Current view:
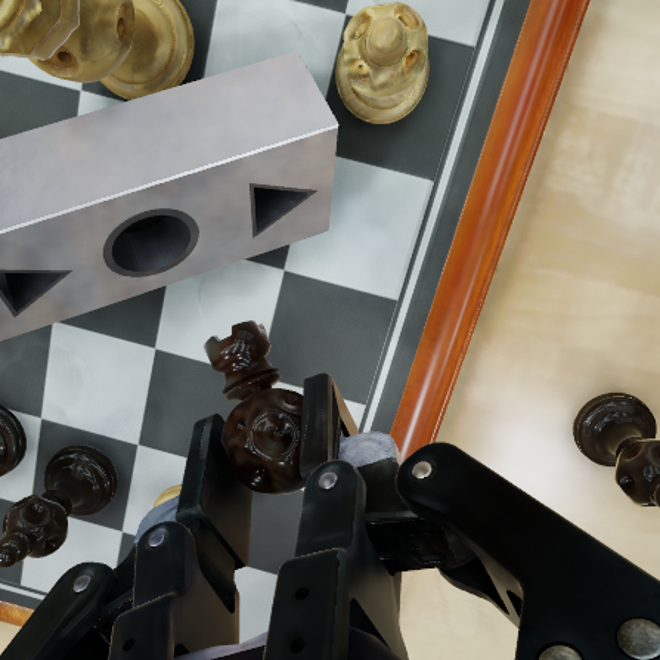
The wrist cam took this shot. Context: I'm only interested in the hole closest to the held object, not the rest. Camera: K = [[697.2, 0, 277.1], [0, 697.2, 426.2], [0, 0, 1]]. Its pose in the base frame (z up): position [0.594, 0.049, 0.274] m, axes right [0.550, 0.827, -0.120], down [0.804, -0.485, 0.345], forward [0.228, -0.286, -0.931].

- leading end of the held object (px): [232, 333]
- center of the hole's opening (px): [151, 244]
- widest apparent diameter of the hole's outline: 82 px
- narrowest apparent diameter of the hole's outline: 52 px
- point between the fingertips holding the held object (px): [276, 423]
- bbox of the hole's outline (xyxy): [111, 215, 190, 271]
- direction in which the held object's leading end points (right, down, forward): [-0.37, -0.92, 0.15]
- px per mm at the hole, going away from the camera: 2.4
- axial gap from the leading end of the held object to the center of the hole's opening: 33.1 mm
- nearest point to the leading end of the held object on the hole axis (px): [191, 345]
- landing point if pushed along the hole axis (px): [191, 235]
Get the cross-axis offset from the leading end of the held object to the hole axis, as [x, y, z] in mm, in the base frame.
[-3.7, -9.2, 5.0]
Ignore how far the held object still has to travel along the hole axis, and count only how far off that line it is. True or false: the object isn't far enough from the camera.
False
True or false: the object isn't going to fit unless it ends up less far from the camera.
True
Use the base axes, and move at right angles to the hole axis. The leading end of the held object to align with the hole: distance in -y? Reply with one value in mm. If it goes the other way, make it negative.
9.2
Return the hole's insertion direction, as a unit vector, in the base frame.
[-0.81, 0.01, -0.58]
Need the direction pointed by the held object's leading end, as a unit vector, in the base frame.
[-0.91, 0.09, -0.41]
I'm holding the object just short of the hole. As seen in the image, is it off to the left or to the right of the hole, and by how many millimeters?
To the right, 10.8 mm
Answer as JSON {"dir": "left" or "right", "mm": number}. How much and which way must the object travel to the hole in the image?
{"dir": "left", "mm": 10.8}
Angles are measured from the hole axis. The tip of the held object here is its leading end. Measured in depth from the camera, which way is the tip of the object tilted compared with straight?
Toward the camera
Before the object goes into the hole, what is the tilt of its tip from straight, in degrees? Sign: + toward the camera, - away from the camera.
+12°
